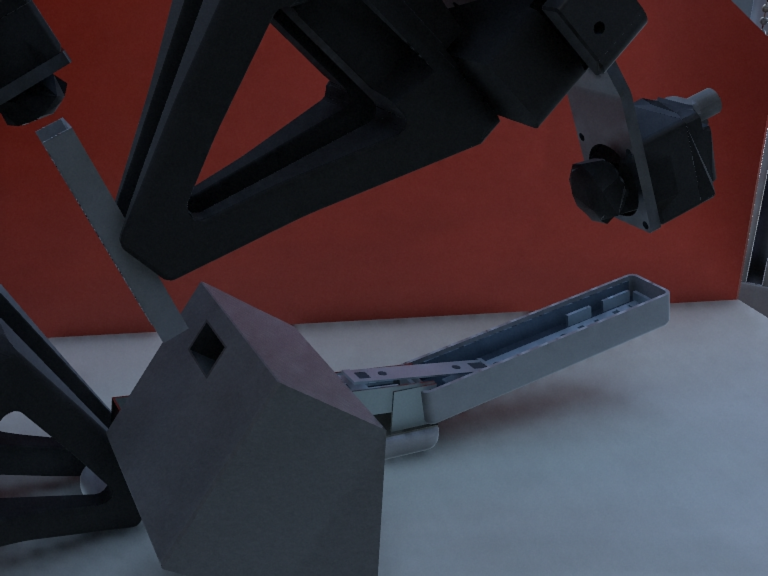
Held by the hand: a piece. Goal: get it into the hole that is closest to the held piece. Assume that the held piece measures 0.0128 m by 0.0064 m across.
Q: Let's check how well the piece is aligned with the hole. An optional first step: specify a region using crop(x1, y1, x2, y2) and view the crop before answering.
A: crop(0, 70, 350, 420)
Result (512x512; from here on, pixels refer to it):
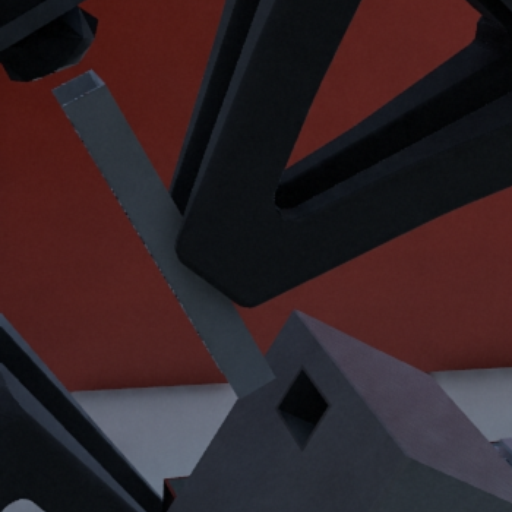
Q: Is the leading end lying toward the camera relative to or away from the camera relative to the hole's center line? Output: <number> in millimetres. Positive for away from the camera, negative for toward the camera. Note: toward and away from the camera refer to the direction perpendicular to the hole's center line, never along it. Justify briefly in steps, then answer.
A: Leading end at [247, 374], hole at [302, 407]
Gap along the axis ≈ 12.1 mm
Pushed straight in, it lands at [311, 403]
Its miss has a component of 6.2 px toward the camera
Scale that way ≈ 2.85 px/mm
Offset = 6.2 / 2.85 = 2.2 mm
Answer: -2.2
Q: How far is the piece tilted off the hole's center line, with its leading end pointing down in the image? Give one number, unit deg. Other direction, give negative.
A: +31
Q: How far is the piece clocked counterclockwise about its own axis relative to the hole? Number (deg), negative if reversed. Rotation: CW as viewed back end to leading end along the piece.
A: +2
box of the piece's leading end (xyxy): [220, 350, 276, 399]
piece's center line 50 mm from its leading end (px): [81, 93]
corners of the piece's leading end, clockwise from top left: [220, 371], [255, 350], [276, 378], [239, 399]
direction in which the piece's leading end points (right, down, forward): [0.36, 0.80, 0.47]
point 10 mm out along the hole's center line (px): [250, 383]
